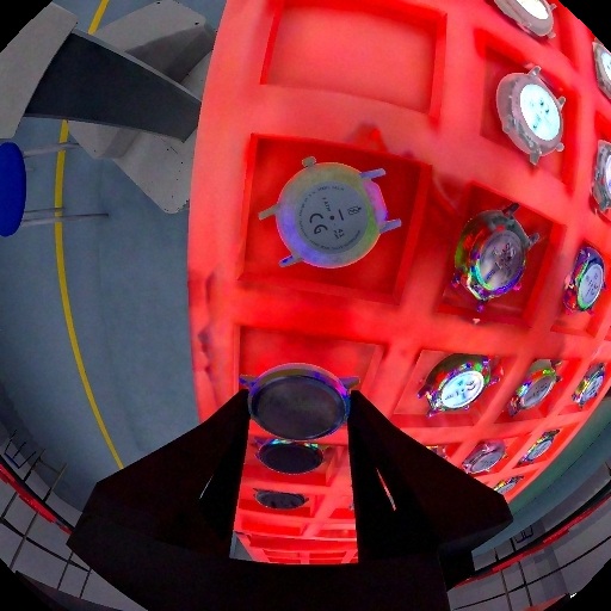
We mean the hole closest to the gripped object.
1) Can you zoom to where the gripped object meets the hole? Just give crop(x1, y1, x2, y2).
crop(110, 190, 420, 500)
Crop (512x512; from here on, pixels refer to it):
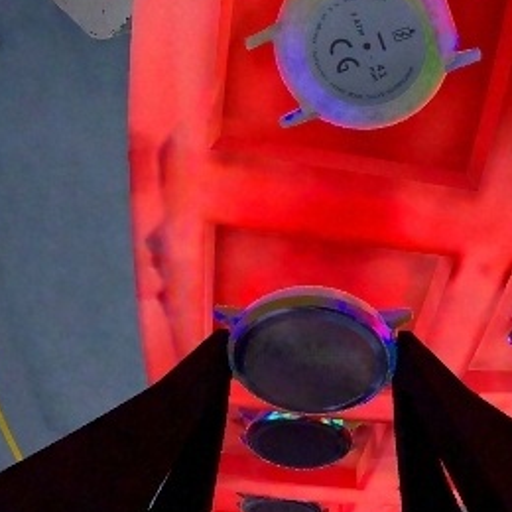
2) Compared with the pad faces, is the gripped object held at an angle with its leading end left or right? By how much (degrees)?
2° right
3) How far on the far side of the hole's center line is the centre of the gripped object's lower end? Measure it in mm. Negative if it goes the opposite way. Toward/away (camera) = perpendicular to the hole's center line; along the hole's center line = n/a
-4.5
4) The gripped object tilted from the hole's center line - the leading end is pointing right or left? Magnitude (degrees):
0°
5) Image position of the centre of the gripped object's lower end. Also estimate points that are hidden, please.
(313, 338)
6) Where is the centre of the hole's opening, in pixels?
(317, 320)
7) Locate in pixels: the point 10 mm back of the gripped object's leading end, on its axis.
(311, 364)
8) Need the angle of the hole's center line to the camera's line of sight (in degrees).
42
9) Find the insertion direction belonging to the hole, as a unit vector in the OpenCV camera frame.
[0.03, -0.42, 0.91]
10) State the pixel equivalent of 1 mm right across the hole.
3.4
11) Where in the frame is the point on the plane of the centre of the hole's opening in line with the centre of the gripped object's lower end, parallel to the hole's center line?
(315, 308)
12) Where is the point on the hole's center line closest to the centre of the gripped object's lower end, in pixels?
(315, 350)
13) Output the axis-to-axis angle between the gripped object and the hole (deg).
1
